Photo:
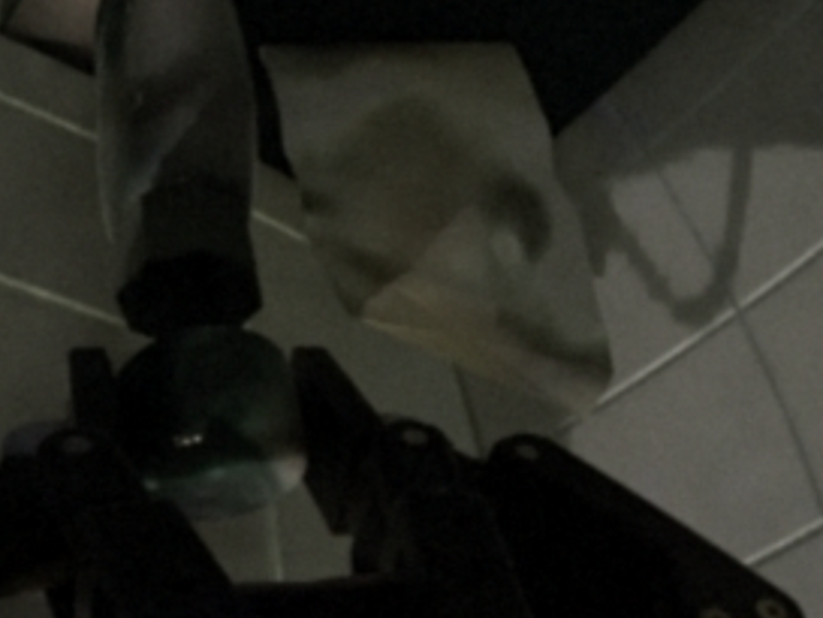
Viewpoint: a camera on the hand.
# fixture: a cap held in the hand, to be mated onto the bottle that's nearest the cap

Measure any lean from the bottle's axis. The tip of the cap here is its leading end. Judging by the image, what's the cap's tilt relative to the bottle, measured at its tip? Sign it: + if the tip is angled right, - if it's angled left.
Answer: -3.0°

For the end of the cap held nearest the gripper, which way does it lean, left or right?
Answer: right

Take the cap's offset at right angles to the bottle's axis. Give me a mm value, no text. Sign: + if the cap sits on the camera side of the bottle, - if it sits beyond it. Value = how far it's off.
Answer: -4
